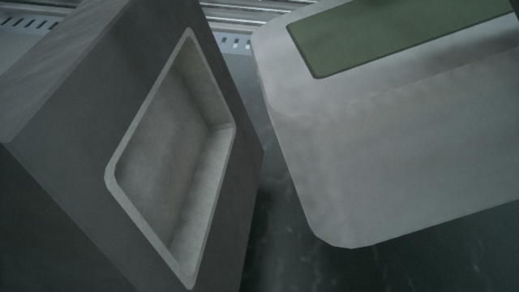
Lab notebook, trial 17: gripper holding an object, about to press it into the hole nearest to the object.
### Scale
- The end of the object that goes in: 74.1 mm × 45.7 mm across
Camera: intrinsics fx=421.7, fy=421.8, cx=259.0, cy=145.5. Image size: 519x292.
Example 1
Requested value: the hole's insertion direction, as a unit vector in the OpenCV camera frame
[-0.94, 0.17, 0.31]
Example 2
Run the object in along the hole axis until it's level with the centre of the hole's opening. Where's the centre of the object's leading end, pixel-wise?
(190, 145)
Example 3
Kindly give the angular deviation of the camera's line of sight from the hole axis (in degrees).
63°
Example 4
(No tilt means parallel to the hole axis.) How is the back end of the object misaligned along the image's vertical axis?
Tilted up
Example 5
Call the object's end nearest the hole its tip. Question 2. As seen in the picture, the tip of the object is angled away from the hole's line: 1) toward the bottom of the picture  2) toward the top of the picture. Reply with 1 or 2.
1
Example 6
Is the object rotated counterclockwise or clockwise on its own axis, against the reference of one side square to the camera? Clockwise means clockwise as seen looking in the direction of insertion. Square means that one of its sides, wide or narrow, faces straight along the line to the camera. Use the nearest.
Counterclockwise
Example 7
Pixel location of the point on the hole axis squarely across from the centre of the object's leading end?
(276, 128)
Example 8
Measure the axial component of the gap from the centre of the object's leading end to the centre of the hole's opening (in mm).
30.7 mm
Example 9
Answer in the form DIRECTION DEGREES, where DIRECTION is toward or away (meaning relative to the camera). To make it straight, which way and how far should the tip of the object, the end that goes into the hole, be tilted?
away 14
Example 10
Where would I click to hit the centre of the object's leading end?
(277, 128)
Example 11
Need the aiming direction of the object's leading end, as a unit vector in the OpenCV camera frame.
[-0.94, 0.32, 0.08]
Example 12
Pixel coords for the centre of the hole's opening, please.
(190, 144)
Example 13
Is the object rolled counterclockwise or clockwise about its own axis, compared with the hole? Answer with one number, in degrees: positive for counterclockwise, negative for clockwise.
-4
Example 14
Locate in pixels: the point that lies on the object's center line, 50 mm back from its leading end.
(432, 75)
